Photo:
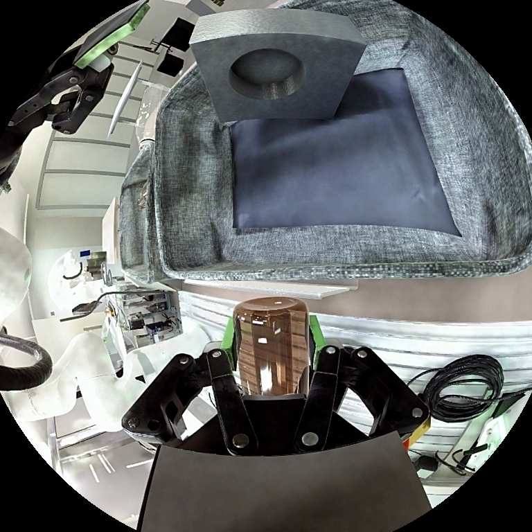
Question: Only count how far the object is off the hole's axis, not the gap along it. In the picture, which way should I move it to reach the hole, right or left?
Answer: right

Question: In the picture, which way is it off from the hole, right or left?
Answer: left

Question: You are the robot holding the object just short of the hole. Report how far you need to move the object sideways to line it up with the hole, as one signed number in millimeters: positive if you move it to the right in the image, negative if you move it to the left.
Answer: +8.0 mm

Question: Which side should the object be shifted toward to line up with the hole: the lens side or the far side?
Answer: the lens side
